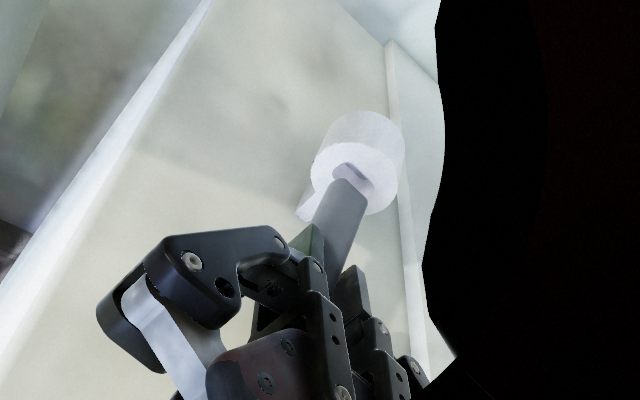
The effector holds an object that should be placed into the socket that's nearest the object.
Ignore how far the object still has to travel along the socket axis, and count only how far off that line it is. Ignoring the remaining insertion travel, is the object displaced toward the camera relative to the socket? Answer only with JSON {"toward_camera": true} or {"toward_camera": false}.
{"toward_camera": true}
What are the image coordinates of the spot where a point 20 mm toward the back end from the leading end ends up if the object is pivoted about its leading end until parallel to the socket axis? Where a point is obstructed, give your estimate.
(343, 212)
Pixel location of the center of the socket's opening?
(353, 181)
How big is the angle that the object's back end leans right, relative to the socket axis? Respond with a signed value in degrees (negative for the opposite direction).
-4
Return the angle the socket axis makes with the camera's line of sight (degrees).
36
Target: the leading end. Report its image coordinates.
(350, 190)
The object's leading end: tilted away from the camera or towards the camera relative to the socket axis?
Towards
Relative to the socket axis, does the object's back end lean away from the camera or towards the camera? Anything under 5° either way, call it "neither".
Away
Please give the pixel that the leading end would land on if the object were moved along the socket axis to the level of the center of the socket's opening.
(354, 179)
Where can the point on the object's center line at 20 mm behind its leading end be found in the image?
(339, 215)
